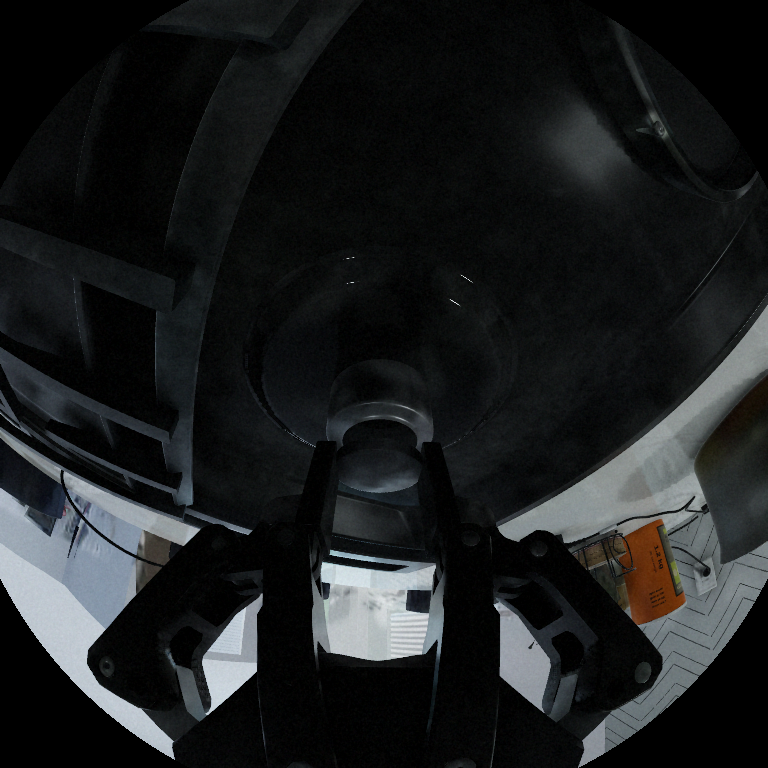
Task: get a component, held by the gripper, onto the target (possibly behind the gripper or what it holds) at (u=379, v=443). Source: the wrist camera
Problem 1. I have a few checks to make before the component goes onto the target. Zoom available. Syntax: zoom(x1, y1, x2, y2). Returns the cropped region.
zoom(310, 380, 450, 520)
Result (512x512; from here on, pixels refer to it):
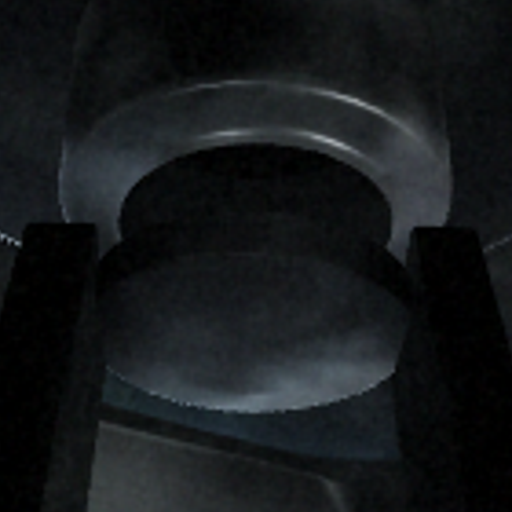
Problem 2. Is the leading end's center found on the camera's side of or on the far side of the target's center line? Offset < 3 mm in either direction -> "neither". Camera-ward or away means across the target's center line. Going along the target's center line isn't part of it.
neither
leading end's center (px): (251, 298)
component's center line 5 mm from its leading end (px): (250, 339)
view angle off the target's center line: 55 deg
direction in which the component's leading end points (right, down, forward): [0.01, -0.70, 0.72]
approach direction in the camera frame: [0.00, -0.69, 0.72]
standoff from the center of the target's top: 9 mm
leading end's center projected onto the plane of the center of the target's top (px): (251, 229)
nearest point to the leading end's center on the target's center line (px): (253, 300)
